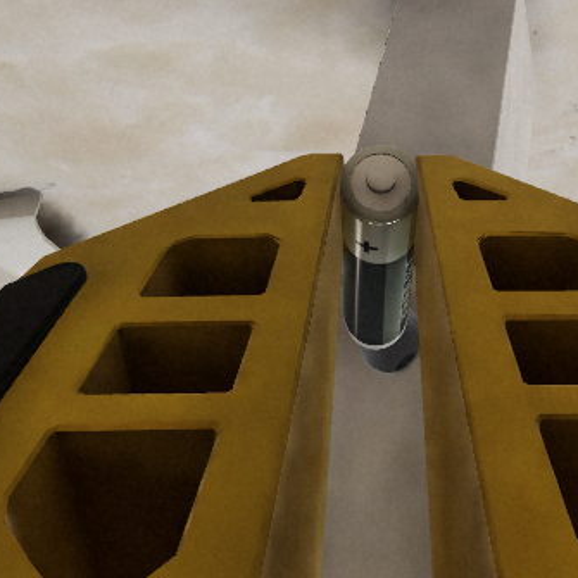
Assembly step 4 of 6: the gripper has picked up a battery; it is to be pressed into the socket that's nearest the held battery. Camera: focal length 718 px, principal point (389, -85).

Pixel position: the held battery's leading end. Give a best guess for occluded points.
(375, 316)
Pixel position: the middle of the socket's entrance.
(390, 337)
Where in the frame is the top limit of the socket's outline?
(390, 304)
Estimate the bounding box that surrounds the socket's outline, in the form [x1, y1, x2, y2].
[360, 304, 420, 372]
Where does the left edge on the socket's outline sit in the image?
(360, 339)
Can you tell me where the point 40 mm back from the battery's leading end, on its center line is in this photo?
(380, 193)
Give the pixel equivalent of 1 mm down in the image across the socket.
6.3
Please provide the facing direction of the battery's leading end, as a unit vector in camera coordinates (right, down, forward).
[-0.03, 0.75, 0.67]
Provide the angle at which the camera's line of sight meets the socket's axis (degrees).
21°
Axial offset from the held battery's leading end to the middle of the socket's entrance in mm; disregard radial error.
16.2 mm
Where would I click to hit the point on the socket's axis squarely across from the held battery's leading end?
(369, 303)
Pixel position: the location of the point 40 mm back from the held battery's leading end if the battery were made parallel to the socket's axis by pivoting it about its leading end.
(301, 198)
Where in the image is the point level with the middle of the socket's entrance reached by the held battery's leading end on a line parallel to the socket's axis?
(396, 349)
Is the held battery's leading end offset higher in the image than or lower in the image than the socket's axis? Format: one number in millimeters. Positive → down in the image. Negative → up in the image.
+2.0
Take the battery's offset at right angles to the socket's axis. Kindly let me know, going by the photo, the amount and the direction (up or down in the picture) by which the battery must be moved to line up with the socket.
Up, 2.0 mm
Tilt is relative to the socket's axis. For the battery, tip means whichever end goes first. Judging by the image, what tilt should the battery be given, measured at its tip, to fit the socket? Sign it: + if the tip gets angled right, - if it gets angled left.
14°
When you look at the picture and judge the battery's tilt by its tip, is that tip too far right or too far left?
The tip is too far left.
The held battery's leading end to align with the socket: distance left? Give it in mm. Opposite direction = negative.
+1.1
